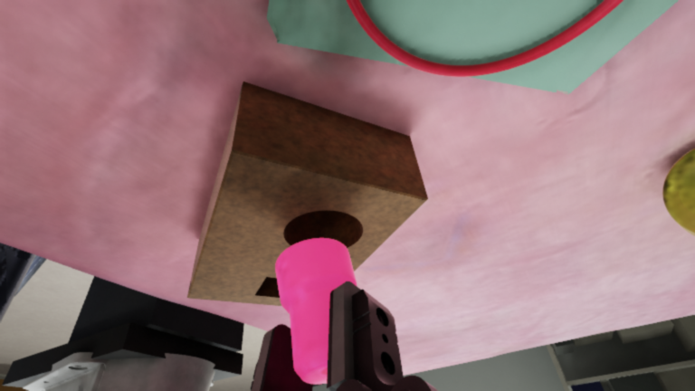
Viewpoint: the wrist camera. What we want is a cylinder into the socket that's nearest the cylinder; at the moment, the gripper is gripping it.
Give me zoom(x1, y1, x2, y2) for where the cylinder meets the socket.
zoom(130, 131, 390, 391)
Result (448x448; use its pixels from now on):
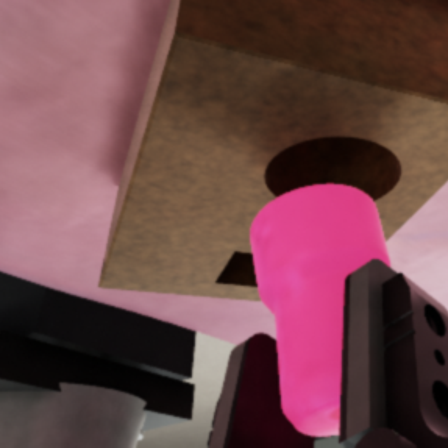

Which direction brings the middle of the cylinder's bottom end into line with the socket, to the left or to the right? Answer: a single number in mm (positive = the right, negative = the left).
6

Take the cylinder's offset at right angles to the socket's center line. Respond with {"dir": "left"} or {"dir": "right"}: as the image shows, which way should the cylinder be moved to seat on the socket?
{"dir": "right"}

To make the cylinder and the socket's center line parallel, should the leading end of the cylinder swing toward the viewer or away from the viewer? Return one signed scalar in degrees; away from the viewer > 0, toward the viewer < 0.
-4

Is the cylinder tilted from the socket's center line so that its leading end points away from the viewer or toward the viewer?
Away

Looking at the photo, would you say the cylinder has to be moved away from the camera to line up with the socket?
Yes

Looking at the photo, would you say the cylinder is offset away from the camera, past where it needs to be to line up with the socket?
No

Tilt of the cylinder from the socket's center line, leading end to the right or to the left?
Left

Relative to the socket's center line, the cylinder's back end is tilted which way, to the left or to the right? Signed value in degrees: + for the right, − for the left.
9
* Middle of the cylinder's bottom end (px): (313, 219)
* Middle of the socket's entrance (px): (333, 176)
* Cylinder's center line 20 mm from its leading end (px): (328, 289)
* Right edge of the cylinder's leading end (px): (374, 207)
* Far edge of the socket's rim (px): (334, 210)
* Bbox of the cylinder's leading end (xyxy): [249, 180, 374, 253]
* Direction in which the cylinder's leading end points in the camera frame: [-0.24, -0.72, 0.65]
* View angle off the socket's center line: 58°
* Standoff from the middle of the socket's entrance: 16 mm
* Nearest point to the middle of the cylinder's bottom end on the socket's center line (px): (336, 228)
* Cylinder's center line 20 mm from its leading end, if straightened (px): (315, 294)
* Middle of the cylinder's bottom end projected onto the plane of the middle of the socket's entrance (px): (312, 165)
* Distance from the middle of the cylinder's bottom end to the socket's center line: 8 mm
